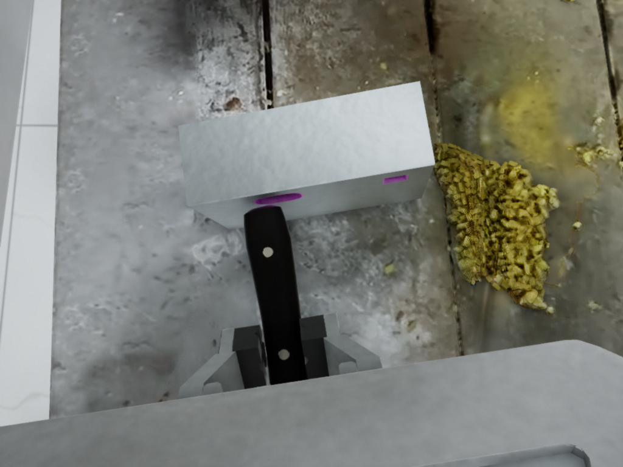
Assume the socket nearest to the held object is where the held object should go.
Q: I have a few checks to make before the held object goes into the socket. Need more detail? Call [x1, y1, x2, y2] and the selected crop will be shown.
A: [170, 170, 410, 410]
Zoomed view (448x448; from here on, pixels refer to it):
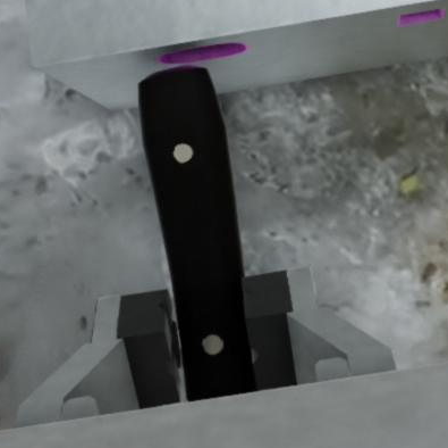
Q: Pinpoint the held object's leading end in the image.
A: [175, 68]
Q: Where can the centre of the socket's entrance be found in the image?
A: [202, 53]
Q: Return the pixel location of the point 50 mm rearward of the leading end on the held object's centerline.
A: [207, 297]
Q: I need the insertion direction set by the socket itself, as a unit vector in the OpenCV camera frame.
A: [-0.14, -0.98, 0.16]
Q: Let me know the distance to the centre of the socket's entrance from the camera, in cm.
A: 22.2 cm
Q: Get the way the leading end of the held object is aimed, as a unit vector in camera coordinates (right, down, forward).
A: [-0.15, -0.98, 0.14]
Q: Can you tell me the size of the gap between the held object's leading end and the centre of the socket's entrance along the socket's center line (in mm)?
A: 2.5 mm
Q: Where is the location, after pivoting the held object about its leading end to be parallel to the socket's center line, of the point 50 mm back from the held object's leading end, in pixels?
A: [205, 297]
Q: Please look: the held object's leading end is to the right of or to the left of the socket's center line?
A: Left
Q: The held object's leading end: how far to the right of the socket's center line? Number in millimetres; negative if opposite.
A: -6.4
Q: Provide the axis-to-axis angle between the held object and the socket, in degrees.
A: 1°
